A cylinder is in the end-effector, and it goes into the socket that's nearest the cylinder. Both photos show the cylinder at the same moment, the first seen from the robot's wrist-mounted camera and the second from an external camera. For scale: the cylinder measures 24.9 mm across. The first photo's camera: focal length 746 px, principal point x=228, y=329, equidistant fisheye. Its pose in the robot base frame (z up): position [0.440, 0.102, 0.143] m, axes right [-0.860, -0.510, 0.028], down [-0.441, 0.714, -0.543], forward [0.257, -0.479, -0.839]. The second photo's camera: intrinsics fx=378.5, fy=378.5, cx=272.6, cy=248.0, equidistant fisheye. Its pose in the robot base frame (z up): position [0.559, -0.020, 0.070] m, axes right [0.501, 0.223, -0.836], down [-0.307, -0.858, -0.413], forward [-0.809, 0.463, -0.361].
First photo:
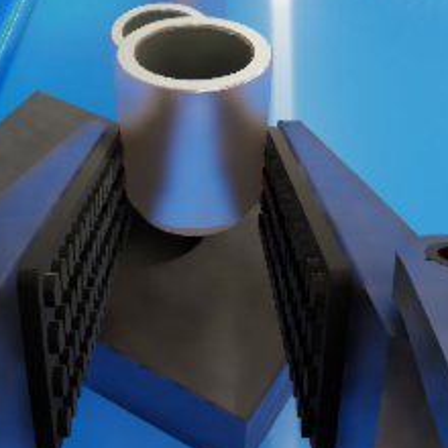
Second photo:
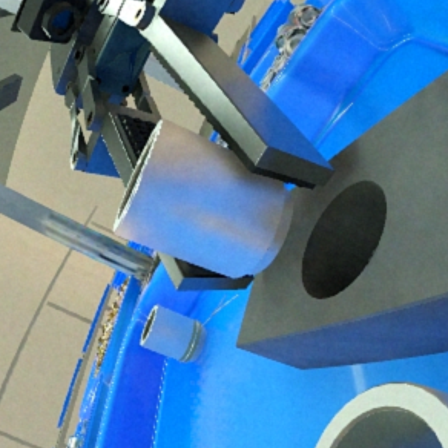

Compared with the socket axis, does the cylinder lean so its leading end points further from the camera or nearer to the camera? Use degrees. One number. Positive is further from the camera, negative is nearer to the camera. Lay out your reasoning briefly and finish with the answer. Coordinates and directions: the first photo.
If it were straight, the cylinder would be seen about 43° from end-on
It's seen about 50° from end-on
Its back end leans 50 - 43 = 7° further from the camera, so its leading end points nearer to the camera
Answer: -7
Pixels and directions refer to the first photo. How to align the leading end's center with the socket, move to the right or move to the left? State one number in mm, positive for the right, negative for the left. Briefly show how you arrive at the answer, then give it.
Leading end at x=194, y=198, socket at x=145, y=211
Gap along the axis ≈ 11.7 mm
Pushed straight in, it lands at x=194, y=238
Its miss has a component of 47.8 px to the right
Scale that way ≈ 5.03 px/mm
Offset = 47.8 / 5.03 = 9.5 mm
Answer: -9.5
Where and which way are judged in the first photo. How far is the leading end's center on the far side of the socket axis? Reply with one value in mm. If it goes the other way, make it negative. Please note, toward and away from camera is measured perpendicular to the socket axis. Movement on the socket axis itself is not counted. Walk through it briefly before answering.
The first photo: leading end at x=194, y=198, socket at x=145, y=211
The second photo: leading end at x=265, y=230, socket at x=339, y=237
Let g be the gap along the axis, d the offset away from the first photo's camera, and s the offset to the right in the first photo
s ≈ 9.5 mm
In the first photo it looks 1.7 mm out along the axis: 0.67 g + 0.74 d - 0.03 s = 1.7
In the second photo it looks 15.2 mm out along the axis: 0.87 g - 0.47 d + 0.15 s = 15.2
Solving: g = 11.6 mm, d = -7.8 mm
Answer: -7.8
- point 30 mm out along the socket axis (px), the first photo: x=135, y=96
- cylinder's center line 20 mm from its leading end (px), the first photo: x=194, y=107
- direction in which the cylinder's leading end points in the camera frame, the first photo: [-0.03, 0.64, 0.77]
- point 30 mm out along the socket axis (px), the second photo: x=212, y=168
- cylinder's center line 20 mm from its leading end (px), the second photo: x=184, y=195
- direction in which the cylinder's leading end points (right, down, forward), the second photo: [0.82, 0.34, 0.46]
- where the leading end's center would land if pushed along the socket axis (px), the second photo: x=307, y=251
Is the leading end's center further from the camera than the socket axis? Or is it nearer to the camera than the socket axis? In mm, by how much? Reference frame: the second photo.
10.6 mm further
